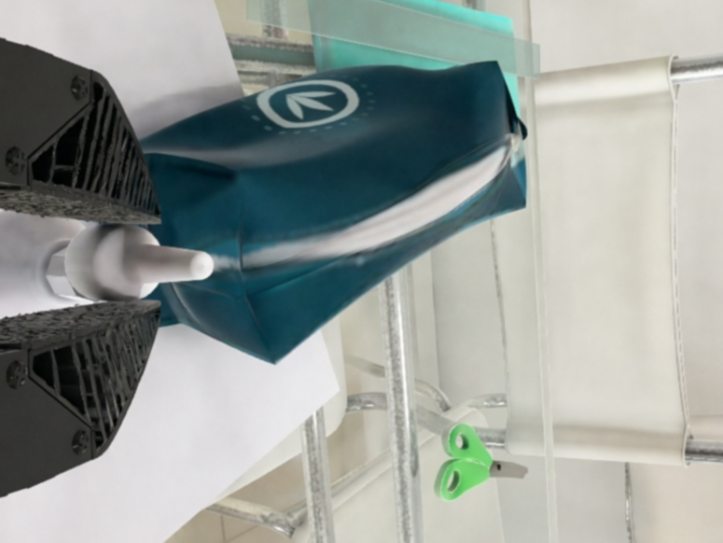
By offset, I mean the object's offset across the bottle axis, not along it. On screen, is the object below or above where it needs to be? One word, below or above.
above

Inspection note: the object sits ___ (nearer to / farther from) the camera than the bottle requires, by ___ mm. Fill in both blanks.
Nearer to, 2.9 mm
